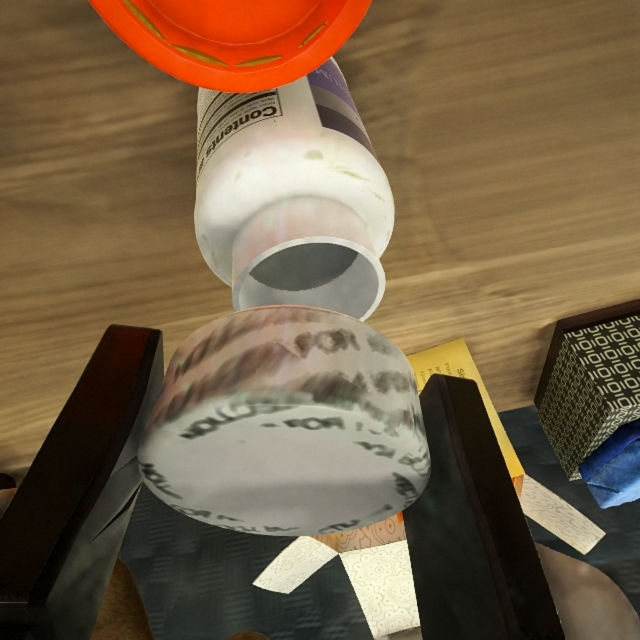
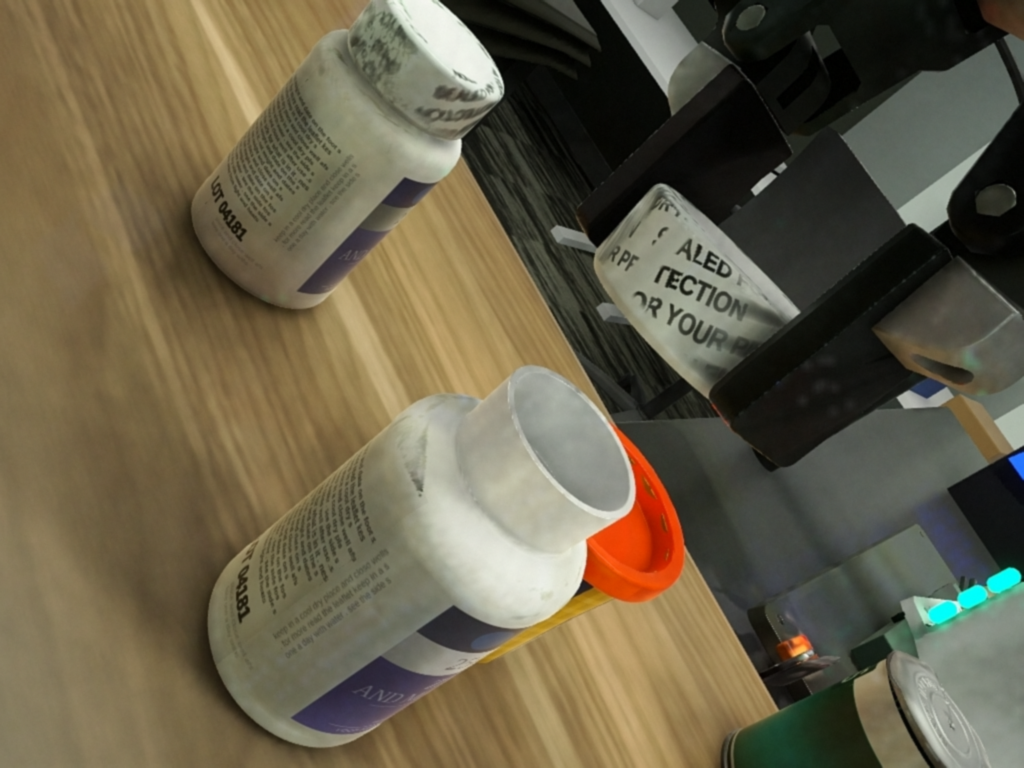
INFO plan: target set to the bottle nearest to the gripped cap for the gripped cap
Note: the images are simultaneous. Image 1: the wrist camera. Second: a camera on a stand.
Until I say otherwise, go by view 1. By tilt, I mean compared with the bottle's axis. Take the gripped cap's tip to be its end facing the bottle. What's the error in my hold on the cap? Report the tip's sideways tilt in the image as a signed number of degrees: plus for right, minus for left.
9°
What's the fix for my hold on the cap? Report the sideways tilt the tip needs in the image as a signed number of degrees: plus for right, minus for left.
-9°
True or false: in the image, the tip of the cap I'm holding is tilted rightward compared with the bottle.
True
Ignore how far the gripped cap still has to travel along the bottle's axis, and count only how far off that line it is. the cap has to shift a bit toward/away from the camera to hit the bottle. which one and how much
away, 4.7 mm
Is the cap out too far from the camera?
No
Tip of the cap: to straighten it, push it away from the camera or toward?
Toward
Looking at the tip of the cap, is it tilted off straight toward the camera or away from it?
Away
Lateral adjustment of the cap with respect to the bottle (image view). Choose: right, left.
Right
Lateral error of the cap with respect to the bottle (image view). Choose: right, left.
Left
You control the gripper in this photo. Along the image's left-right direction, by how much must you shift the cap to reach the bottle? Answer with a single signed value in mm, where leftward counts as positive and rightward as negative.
-5.5 mm
